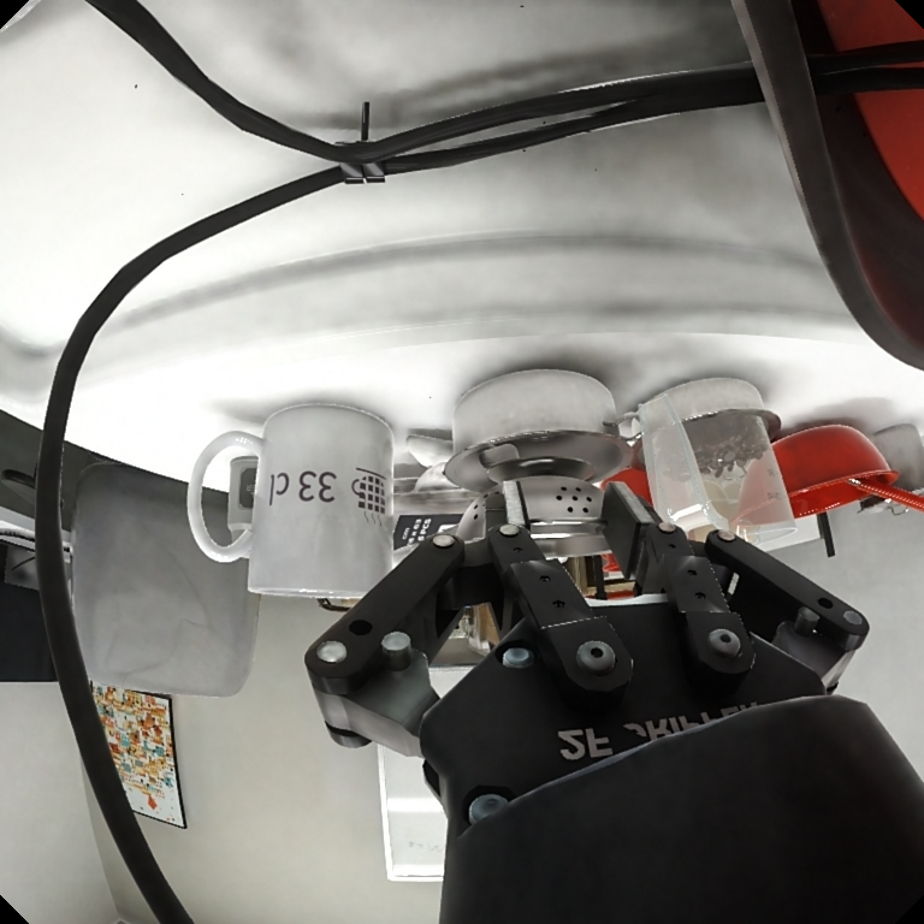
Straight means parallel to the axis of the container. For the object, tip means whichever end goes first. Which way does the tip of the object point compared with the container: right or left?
Right
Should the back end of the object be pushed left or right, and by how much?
Right, 4°
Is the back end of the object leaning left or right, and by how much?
Left, 4°
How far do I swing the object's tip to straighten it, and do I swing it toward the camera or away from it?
2°, away from the camera
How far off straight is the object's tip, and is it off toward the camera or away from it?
2°, toward the camera
